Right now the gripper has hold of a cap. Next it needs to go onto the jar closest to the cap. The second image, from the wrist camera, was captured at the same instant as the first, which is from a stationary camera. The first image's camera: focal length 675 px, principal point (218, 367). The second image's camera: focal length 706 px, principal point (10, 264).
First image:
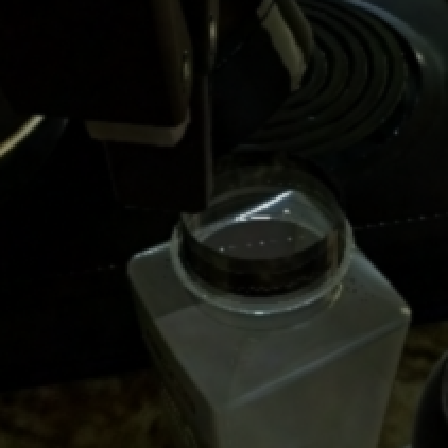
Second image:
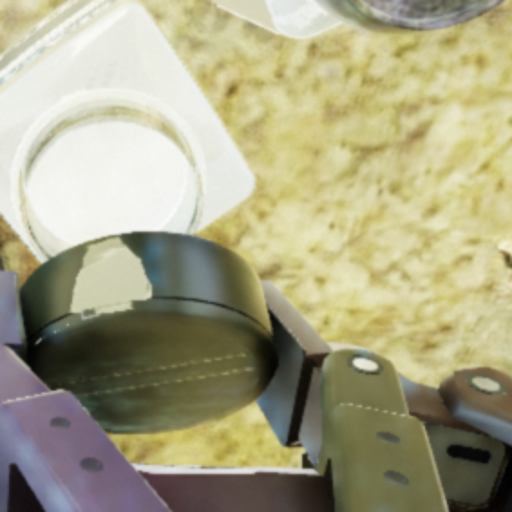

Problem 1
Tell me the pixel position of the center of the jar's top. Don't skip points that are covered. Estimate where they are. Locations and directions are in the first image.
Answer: (260, 201)
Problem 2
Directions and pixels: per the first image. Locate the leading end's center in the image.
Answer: (211, 96)
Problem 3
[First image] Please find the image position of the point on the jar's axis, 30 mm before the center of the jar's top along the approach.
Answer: (257, 108)
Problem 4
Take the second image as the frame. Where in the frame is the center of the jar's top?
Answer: (111, 206)
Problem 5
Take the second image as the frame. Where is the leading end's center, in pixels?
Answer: (135, 307)
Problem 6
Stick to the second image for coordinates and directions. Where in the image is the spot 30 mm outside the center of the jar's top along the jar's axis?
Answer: (120, 253)
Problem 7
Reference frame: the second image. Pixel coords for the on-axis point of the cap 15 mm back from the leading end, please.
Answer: (142, 365)
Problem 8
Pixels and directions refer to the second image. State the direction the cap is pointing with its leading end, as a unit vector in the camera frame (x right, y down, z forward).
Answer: [0.02, -0.80, 0.61]
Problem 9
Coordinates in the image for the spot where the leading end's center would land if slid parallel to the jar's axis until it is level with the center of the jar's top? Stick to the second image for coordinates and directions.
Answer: (122, 244)
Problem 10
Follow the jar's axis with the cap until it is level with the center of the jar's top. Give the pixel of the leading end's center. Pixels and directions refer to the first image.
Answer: (220, 208)
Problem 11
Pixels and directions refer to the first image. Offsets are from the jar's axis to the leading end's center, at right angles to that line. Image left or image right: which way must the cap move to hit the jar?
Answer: Image right
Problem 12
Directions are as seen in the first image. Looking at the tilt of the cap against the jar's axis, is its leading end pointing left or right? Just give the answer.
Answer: Right
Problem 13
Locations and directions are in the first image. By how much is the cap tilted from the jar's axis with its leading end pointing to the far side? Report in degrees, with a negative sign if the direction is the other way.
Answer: -3
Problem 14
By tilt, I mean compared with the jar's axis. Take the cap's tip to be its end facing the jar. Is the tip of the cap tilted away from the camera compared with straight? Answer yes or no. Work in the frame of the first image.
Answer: no
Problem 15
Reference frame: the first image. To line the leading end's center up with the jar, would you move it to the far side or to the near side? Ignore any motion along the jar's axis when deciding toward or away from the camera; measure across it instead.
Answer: Far side
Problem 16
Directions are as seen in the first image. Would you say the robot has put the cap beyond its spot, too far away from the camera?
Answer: No
